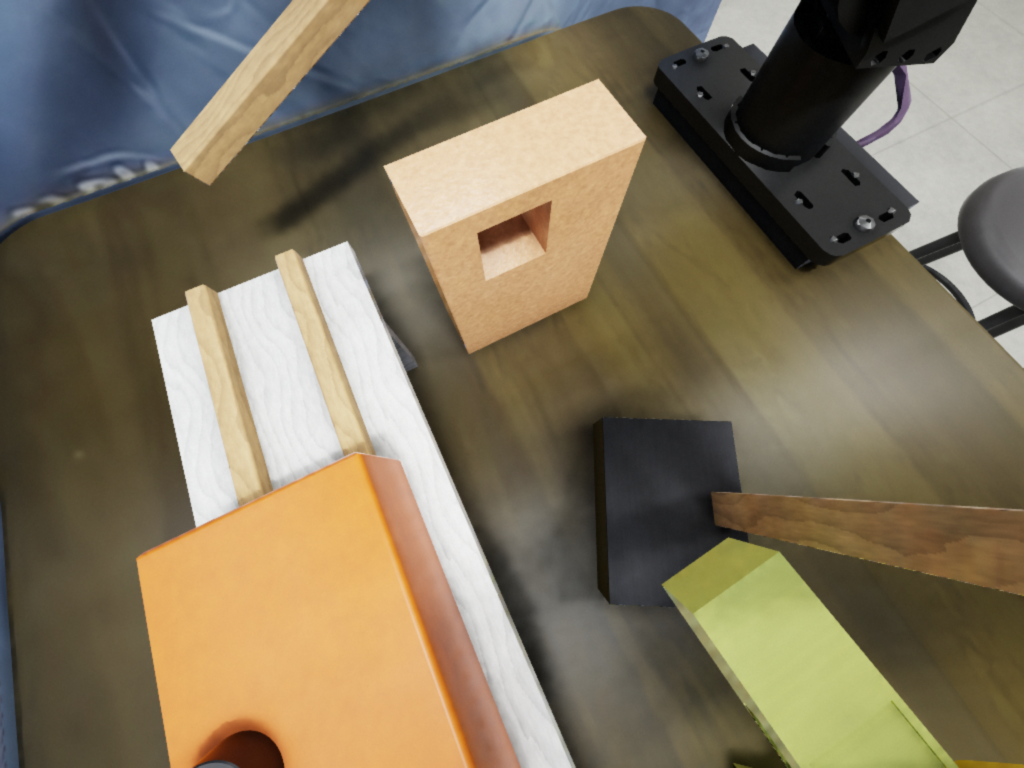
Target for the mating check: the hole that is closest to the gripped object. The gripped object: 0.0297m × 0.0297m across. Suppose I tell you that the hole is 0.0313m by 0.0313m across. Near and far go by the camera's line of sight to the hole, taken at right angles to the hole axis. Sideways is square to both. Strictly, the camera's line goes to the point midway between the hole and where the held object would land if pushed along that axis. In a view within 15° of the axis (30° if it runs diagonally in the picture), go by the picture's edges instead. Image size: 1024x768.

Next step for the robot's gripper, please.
Tilt the gripped object's rear end 7° to the left and 3° away from the viewer, pivoting on its leading end. Twist it 4° clockwise, as seen from its rear end. Then slide it straight in.

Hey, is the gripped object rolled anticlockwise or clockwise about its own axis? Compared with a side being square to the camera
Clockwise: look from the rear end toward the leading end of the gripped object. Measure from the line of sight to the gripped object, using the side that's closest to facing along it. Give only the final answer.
clockwise

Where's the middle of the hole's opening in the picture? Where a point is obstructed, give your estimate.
x=515, y=244

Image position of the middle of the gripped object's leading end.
x=713, y=570

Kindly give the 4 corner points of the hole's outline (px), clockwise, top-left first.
x=477, y=233, x=552, y=200, x=545, y=253, x=485, y=281

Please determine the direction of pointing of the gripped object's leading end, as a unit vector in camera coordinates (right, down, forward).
[-0.53, -0.79, 0.32]

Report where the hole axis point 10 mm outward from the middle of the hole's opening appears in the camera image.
x=526, y=262

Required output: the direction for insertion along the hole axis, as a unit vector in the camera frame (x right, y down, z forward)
[-0.45, -0.86, 0.25]

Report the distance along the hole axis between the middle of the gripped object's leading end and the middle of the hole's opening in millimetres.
137.0 mm

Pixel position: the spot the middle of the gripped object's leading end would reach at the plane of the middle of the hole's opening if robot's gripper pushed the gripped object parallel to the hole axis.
x=515, y=244

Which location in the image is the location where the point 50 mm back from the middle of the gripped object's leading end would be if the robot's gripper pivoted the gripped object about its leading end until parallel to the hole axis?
x=820, y=747

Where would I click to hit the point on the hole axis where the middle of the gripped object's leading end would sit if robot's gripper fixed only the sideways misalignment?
x=713, y=570
